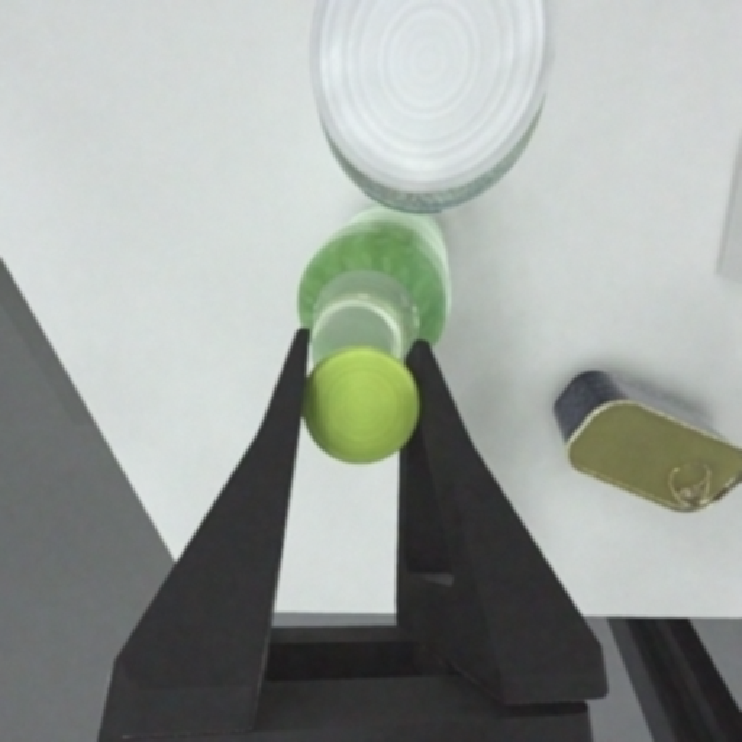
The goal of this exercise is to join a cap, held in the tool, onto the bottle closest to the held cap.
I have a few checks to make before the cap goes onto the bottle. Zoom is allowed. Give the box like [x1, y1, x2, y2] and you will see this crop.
[250, 230, 470, 450]
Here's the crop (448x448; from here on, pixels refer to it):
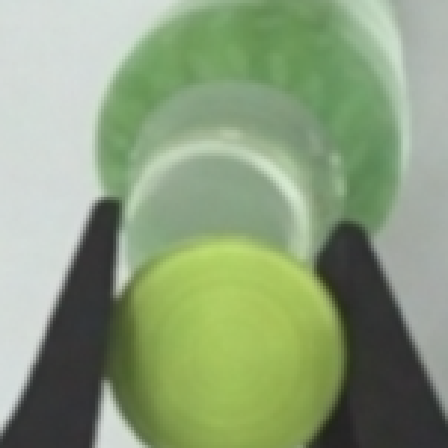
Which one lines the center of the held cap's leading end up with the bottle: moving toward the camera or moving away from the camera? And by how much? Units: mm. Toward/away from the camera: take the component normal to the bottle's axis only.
Toward, 3 mm
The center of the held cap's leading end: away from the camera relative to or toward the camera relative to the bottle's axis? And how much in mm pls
Away, 3 mm
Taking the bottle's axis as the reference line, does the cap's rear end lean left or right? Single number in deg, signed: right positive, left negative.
6
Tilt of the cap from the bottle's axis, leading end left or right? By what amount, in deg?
Left, 6 degrees
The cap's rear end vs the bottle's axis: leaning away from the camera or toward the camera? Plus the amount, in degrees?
Toward, 31 degrees
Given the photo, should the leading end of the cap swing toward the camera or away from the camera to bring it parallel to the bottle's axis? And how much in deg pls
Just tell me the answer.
Toward, 31 degrees
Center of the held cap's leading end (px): (218, 348)
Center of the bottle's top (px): (205, 257)
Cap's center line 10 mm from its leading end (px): (227, 355)
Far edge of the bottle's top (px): (183, 326)
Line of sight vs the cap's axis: 8 degrees
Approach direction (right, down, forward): [0.12, -0.46, 0.88]
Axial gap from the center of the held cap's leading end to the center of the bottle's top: 19 mm
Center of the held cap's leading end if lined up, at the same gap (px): (181, 319)
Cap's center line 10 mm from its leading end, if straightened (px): (206, 391)
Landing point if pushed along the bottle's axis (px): (237, 283)
